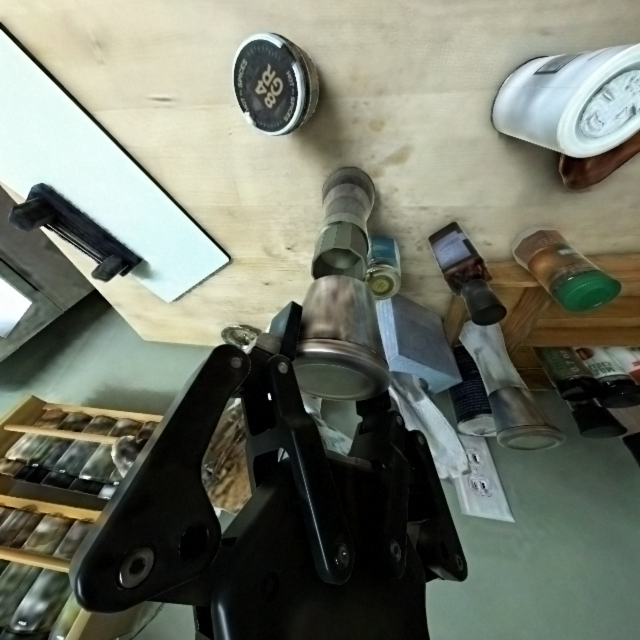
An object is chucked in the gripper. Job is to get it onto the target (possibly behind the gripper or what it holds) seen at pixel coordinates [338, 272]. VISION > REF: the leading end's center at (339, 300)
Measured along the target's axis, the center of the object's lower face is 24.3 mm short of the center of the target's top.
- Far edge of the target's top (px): (336, 294)
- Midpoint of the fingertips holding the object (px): (331, 331)
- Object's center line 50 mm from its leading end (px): (332, 364)
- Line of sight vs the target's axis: 34°
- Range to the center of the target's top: 17.7 cm
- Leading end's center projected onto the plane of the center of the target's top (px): (341, 280)
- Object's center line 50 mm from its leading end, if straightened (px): (334, 359)
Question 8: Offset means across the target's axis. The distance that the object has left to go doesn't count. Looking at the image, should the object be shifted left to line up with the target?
Yes
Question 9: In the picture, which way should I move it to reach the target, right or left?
left
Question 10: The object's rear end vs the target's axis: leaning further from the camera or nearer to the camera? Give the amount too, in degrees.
Further, 7°
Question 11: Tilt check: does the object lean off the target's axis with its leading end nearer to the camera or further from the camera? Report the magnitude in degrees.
Nearer, 7°
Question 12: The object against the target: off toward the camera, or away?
away
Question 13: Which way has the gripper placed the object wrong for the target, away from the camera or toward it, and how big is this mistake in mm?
Away from the camera, 7 mm.
